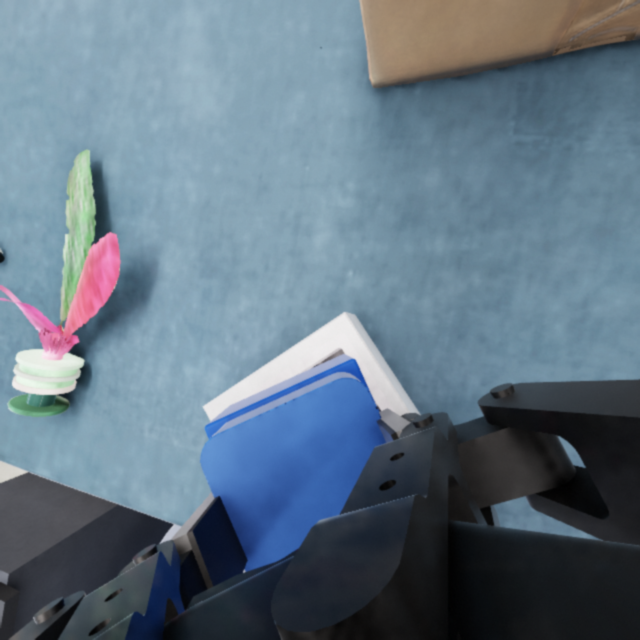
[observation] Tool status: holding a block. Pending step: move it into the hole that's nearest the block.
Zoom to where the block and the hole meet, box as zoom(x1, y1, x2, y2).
zoom(190, 310, 460, 580)
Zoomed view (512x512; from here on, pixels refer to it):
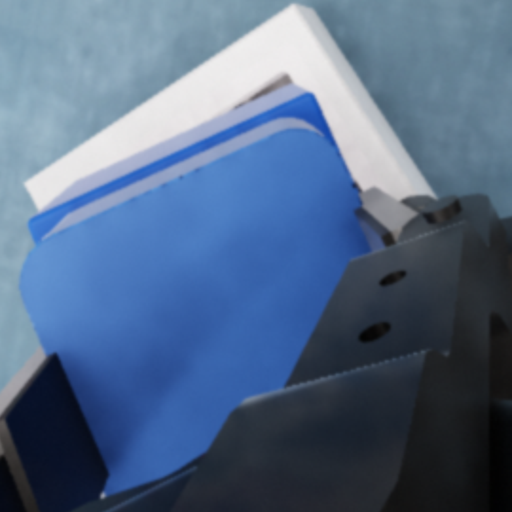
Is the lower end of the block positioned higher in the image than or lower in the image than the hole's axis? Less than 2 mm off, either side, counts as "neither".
neither
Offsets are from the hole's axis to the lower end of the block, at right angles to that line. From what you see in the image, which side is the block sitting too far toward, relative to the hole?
The left
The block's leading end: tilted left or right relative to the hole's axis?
Left
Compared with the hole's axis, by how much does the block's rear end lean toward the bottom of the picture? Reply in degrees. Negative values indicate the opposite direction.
-2
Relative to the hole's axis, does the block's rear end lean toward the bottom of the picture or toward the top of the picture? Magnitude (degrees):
Up, 2 degrees
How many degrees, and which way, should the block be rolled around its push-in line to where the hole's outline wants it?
9° counterclockwise.
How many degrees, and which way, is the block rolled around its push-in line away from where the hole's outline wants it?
9° clockwise.
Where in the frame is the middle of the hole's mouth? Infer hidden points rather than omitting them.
[251, 229]
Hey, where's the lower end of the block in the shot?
[233, 244]
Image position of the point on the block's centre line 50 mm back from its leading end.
[234, 327]
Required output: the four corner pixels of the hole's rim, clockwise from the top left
[103, 186], [285, 69], [418, 278], [218, 388]
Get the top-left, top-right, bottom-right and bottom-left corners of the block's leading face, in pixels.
[70, 182], [294, 81], [396, 306], [170, 414]
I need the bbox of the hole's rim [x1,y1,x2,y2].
[103, 69, 418, 388]
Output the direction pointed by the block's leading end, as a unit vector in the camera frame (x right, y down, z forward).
[-0.02, 0.06, 1.00]
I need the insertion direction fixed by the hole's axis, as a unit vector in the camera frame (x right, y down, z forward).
[0.23, 0.02, 0.97]
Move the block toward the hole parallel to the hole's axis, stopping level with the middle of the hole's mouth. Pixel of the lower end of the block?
[246, 228]
